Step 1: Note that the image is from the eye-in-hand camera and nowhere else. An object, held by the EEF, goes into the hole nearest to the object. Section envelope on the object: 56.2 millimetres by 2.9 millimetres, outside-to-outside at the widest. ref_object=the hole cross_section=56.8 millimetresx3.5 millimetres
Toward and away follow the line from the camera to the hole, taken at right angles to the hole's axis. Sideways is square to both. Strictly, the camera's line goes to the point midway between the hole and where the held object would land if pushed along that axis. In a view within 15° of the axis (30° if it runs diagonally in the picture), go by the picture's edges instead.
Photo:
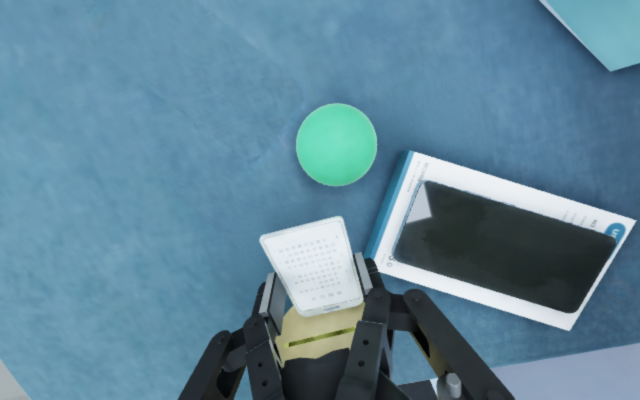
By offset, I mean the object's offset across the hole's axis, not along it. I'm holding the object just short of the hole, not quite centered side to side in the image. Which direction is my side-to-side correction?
Leftward.
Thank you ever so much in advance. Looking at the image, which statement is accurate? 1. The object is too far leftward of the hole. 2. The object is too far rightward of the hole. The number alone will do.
2
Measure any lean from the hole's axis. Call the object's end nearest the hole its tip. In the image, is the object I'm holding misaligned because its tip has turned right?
No
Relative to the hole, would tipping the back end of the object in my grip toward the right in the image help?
No
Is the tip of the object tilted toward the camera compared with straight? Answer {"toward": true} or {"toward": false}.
{"toward": false}
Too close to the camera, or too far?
Too far.
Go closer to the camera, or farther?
Closer.
